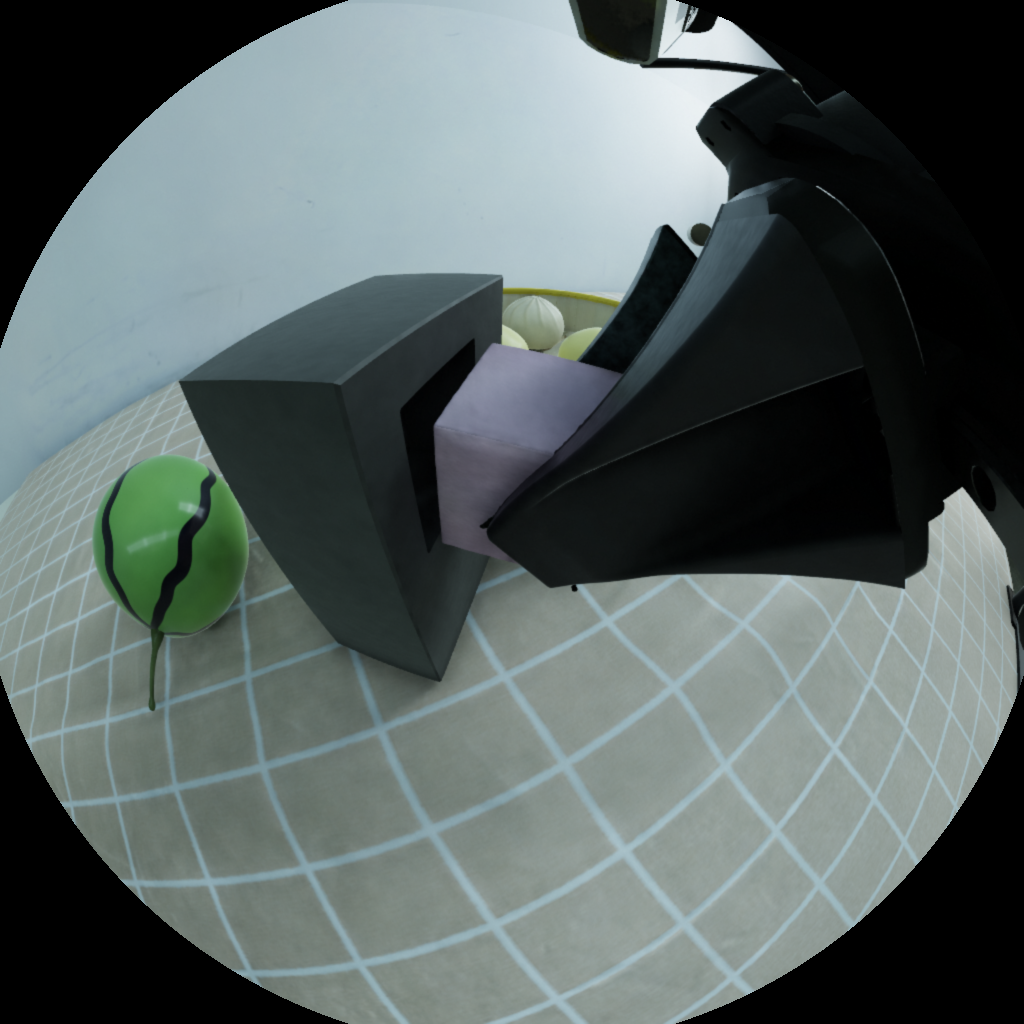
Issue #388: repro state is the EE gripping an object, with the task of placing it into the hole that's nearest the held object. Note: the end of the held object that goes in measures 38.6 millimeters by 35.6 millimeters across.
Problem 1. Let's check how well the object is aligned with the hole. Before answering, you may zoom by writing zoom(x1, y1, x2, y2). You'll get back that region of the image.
zoom(340, 230, 760, 650)
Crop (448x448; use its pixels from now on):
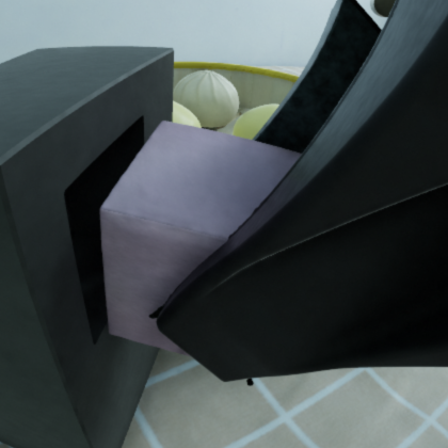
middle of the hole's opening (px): (117, 228)
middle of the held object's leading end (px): (131, 227)
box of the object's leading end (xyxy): [93, 118, 158, 336]
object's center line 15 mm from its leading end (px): (195, 242)
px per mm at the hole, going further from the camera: 1.6
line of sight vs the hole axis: 69°
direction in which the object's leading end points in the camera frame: [-0.96, -0.25, 0.09]
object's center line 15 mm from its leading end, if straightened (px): (195, 238)
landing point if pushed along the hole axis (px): (122, 225)
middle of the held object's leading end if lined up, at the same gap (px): (126, 229)

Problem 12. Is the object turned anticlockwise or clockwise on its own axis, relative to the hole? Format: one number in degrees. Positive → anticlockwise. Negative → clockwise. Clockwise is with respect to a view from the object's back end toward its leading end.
5

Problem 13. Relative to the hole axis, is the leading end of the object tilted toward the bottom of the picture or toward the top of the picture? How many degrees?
up, 3°

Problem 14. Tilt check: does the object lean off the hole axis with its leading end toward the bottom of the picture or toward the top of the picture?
up

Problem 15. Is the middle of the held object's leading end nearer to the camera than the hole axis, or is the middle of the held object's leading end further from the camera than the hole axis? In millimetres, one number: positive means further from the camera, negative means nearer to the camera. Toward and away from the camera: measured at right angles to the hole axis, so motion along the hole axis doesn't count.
3.0

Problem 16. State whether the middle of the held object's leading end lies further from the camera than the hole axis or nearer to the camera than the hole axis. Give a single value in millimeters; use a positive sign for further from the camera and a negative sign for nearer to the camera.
3.0

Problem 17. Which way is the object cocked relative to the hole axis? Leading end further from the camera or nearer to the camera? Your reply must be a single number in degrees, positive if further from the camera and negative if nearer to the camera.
-3

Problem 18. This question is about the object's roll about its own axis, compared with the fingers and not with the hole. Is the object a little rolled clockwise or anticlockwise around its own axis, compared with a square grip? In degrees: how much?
anticlockwise, 8°
